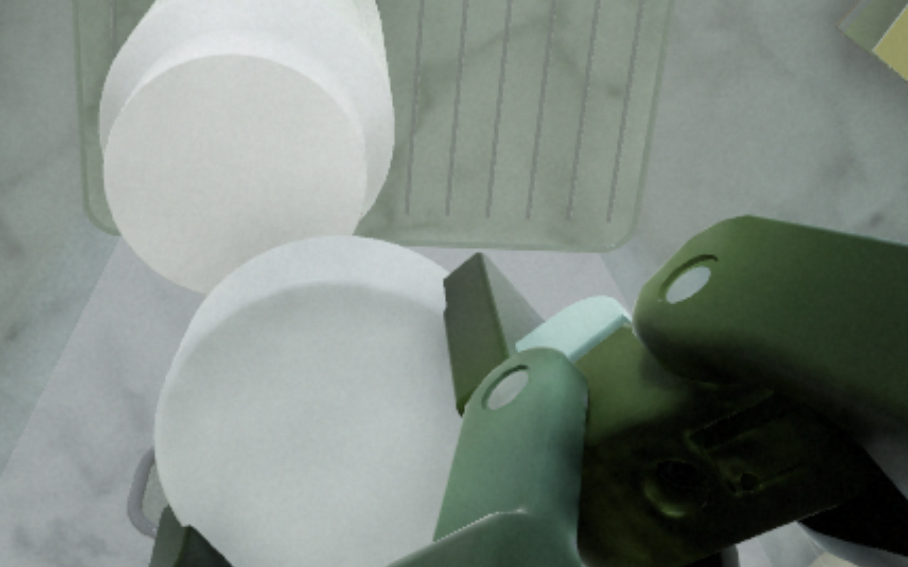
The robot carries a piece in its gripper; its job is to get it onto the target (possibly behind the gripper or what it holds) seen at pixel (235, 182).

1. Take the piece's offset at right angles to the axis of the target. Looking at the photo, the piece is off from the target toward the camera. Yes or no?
No
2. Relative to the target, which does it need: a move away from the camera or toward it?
toward
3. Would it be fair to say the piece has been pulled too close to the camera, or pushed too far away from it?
pushed
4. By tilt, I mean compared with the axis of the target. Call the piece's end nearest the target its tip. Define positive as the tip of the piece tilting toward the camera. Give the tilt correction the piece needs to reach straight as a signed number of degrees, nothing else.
6
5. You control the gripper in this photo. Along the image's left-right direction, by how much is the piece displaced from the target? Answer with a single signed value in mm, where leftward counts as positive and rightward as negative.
-19 mm
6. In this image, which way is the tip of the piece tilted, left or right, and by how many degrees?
Right, 3 degrees
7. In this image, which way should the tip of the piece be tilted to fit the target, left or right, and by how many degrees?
Left, 3 degrees
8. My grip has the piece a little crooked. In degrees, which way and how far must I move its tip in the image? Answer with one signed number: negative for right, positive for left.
3°
